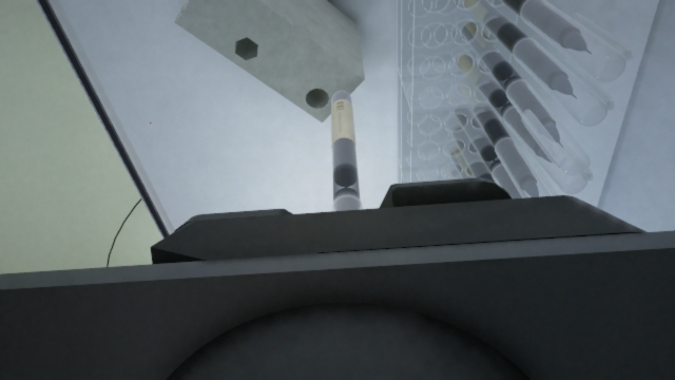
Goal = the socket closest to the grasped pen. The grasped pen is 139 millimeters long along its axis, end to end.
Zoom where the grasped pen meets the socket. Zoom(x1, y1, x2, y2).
zoom(270, 30, 400, 160)
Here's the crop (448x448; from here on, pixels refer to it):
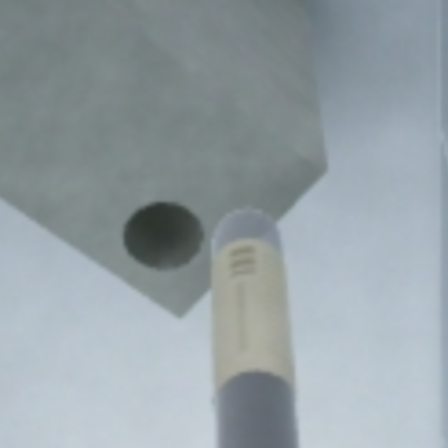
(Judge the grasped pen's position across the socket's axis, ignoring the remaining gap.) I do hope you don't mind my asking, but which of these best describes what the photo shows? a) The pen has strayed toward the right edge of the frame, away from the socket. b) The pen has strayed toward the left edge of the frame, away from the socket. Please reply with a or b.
a
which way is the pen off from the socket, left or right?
right
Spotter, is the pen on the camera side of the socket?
Yes
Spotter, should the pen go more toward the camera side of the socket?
No
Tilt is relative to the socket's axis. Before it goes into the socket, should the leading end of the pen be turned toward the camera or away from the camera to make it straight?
toward
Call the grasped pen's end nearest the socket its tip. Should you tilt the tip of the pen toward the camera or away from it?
toward
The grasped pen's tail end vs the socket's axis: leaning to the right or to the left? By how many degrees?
0°
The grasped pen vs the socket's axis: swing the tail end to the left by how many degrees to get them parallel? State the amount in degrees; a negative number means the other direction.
0
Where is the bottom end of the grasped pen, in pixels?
(246, 233)
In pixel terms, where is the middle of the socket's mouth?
(163, 237)
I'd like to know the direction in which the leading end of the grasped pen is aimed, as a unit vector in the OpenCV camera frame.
[-0.02, -0.62, 0.78]
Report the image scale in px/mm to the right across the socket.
6.8
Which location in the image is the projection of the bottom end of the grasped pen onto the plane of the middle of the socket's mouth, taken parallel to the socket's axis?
(244, 194)
